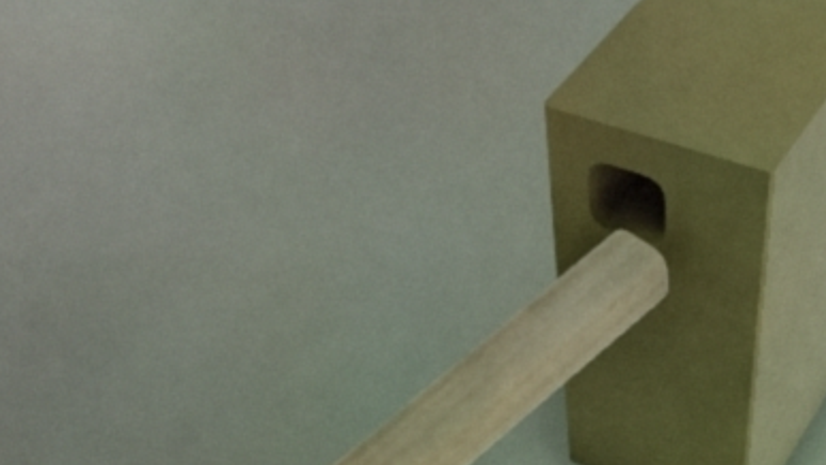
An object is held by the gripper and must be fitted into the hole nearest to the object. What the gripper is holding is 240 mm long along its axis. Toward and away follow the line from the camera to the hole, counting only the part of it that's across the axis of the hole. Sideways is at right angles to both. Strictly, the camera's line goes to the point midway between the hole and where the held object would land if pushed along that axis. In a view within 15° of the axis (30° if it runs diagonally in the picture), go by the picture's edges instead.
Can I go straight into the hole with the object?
No. Tilt the object's rear end 11° right and 13° toward the camera, pivoting on its leading end. Shift the object 0.55 cm left and 0.14 cm toward the camera. Then slide it straight in.
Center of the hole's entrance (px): [626, 203]
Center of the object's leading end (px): [644, 260]
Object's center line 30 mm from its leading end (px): [442, 431]
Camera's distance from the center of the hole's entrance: 14.6 cm
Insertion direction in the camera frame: [0.55, -0.66, 0.51]
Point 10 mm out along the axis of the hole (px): [580, 259]
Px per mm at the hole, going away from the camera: 6.1
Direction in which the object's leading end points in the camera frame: [0.74, -0.61, 0.28]
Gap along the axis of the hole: 0.36 cm
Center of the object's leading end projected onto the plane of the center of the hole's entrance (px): [659, 240]
